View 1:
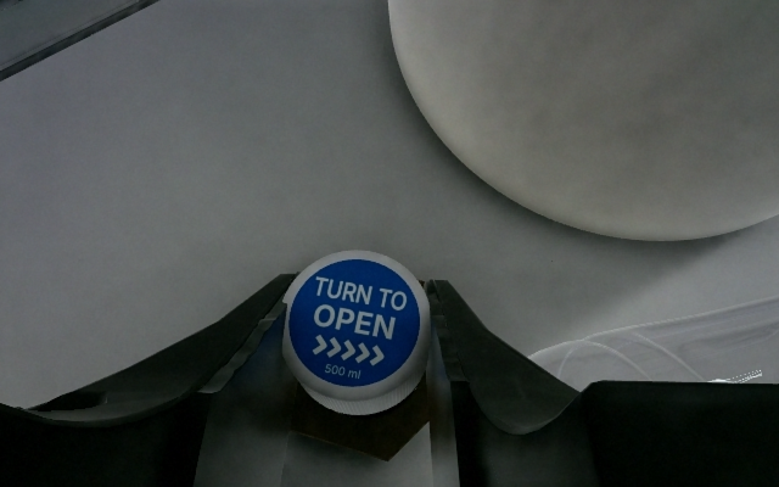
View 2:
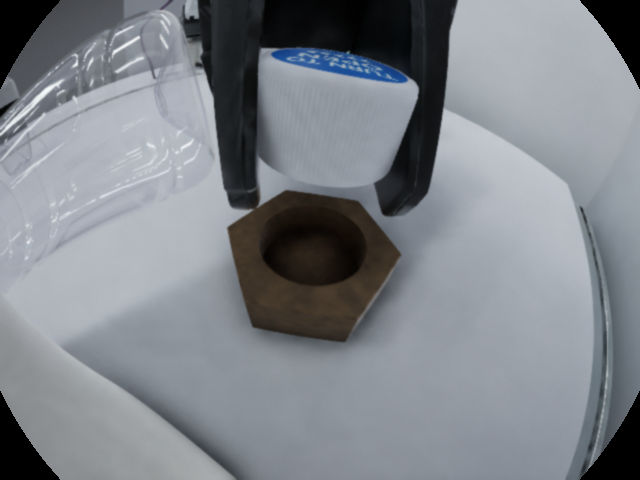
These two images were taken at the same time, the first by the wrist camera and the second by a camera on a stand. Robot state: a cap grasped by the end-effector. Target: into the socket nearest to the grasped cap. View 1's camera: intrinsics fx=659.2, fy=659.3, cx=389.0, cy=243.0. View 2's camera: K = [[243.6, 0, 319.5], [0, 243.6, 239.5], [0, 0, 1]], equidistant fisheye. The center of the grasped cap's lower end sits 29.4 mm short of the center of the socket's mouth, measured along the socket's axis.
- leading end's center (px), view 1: (360, 343)
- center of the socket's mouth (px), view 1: (364, 355)
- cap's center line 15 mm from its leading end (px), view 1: (355, 325)
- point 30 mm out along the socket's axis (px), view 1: (359, 341)
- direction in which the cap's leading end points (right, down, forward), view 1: [0.02, 0.38, 0.93]
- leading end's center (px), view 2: (324, 143)
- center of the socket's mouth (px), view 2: (313, 239)
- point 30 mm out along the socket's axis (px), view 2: (325, 141)
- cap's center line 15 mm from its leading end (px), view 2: (337, 77)
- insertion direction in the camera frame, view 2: [-0.10, 0.69, 0.71]
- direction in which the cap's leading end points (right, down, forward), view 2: [-0.15, 0.60, 0.78]
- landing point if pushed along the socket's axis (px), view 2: (312, 238)
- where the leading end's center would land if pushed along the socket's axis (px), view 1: (364, 356)
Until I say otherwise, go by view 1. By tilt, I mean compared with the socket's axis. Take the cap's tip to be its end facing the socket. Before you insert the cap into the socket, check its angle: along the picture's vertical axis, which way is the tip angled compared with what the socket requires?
Down
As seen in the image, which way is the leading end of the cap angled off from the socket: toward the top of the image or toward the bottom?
bottom
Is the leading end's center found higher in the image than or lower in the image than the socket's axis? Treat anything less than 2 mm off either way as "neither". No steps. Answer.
neither
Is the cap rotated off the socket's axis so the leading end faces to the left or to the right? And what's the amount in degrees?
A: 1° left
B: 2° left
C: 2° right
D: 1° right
C
